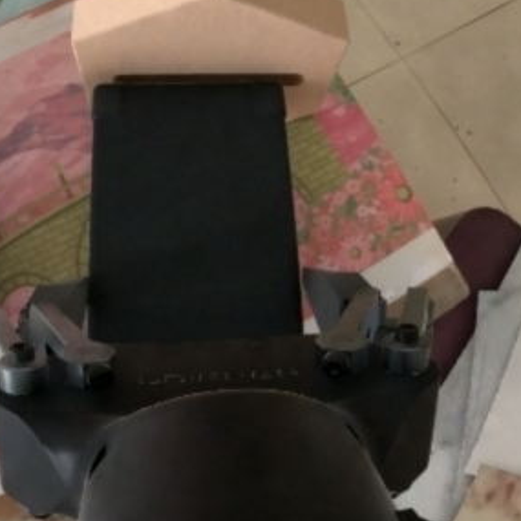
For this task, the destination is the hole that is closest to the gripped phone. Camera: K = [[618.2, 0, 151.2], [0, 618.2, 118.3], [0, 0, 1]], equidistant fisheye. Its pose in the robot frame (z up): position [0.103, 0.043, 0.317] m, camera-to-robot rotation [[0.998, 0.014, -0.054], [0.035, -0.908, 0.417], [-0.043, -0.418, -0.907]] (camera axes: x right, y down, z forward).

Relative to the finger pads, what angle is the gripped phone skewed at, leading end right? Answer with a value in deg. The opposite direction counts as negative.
1
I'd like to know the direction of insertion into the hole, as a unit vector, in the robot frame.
[-0.02, 1.00, 0.00]
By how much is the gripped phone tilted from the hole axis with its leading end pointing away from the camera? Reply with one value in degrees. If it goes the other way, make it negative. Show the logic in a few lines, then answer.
If it were straight, the gripped phone would be seen about 62° from end-on
It's seen about 60° from end-on
Its tail end leans 62 - 60 = 2° closer to the camera, so its leading end points farther from the camera
Final answer: 2
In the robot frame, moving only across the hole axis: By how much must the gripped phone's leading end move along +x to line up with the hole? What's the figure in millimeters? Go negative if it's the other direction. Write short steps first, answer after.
Move right ≈ 9.0 mm, along [1.00, 0.02, 0.04]
Move farther from the camera ≈ 0.7 mm, along [0.04, 0.00, -1.00]
x: 9.0 × 1.0 + 0.7 × 0.04 = 9.0 mm
Final answer: 9.0
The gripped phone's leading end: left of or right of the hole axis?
left
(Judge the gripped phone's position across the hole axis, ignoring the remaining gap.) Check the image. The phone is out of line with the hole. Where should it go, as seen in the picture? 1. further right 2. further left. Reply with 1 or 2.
1
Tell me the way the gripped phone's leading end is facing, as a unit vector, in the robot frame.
[-0.04, 1.00, -0.03]
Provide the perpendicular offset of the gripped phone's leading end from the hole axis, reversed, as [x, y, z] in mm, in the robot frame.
[9.0, 0.2, -0.3]
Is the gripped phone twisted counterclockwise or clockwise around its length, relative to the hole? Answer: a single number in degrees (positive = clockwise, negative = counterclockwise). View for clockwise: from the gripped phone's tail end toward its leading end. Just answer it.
0
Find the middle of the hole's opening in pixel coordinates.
(209, 80)
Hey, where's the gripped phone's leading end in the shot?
(187, 83)
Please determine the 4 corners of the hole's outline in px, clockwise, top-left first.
(111, 74), (306, 73), (301, 86), (113, 87)
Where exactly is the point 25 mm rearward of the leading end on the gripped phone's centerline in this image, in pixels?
(190, 137)
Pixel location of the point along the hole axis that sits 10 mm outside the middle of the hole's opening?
(209, 101)
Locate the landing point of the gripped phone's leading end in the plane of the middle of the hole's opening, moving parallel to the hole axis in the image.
(187, 79)
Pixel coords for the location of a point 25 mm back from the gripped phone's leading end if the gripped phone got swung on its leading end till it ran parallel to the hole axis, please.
(188, 138)
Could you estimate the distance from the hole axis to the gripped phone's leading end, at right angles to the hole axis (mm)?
9.0
